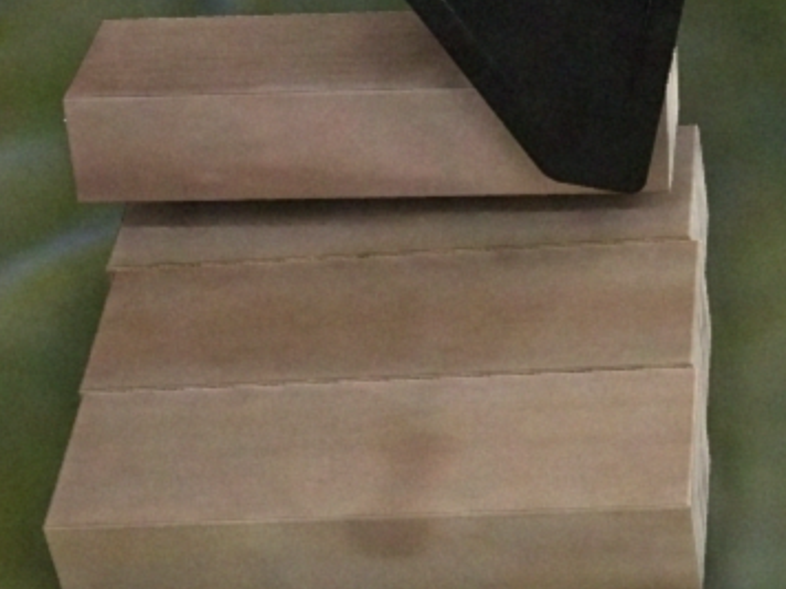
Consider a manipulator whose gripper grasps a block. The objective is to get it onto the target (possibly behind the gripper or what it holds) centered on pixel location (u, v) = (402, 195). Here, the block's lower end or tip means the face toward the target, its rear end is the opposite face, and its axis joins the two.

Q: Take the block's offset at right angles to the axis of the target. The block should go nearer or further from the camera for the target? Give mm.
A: Nearer, 2.4 mm.
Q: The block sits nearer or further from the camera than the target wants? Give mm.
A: Further, 2.4 mm.
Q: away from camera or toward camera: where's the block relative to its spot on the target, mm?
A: away from camera, 2.4 mm
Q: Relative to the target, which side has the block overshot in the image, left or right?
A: Left
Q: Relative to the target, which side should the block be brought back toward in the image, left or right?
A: Right
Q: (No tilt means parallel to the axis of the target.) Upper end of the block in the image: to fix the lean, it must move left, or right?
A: left
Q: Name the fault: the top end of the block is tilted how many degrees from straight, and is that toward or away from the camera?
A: 8.5 degrees away from the camera
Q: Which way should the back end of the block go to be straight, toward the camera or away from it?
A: Toward the camera, by 8.5°.
